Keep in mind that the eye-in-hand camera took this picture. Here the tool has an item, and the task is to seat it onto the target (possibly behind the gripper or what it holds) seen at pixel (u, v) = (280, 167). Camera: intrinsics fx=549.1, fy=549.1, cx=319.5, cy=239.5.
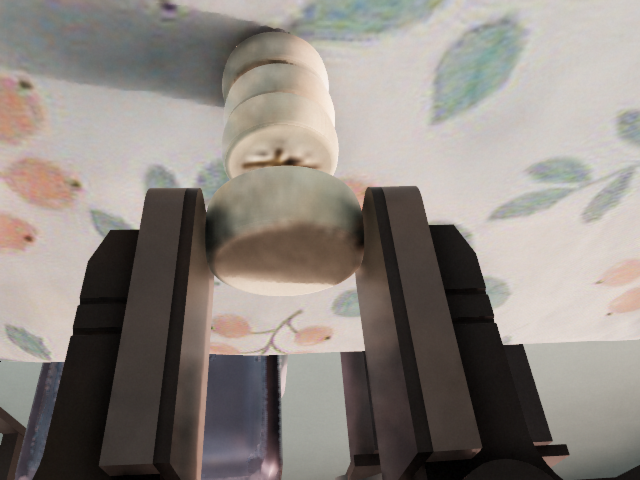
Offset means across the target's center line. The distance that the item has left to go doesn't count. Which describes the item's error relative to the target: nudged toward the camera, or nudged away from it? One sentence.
It's nudged toward the camera.

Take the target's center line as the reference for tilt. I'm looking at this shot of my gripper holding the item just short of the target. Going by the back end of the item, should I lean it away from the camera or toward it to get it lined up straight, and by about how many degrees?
Toward the camera, 5°

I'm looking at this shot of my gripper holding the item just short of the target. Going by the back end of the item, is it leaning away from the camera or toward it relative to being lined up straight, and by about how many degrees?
Away from the camera, 5°
